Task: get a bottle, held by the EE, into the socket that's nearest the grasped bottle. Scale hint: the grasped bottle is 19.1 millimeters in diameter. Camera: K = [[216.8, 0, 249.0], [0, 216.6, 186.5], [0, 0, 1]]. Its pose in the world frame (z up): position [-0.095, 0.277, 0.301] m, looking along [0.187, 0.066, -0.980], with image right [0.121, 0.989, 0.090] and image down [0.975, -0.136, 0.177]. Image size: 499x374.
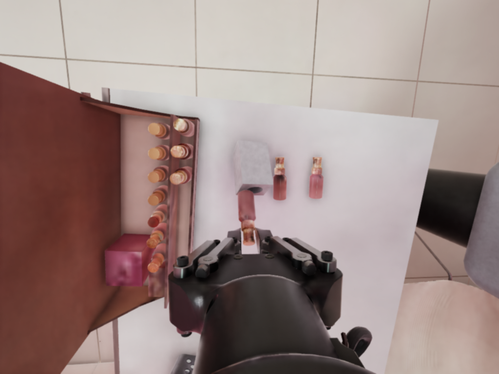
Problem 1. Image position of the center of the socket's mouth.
(254, 190)
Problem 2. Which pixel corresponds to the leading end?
(245, 193)
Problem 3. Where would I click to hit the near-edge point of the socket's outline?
(254, 187)
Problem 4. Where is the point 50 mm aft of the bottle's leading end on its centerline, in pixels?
(248, 234)
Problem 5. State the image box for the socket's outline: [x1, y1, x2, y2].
[245, 186, 262, 193]
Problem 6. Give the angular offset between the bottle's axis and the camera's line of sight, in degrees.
59 deg
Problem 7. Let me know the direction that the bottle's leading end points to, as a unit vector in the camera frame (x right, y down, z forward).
[-0.07, -0.84, 0.54]
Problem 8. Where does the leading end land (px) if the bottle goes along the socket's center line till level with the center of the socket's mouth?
(245, 190)
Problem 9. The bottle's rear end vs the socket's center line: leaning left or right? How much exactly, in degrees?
Left, 1 deg
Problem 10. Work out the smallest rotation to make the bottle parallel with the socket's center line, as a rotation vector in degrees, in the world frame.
[0, 10, 1]
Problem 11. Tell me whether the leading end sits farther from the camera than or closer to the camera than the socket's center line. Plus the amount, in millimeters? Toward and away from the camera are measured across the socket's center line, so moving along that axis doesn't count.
Unclear from this view: probably between 14 mm closer and 0 mm. A closer look or another angle would help.
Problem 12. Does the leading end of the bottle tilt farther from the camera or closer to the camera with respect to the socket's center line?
Farther
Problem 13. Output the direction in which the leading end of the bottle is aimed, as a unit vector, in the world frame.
[-0.73, 0.08, -0.68]
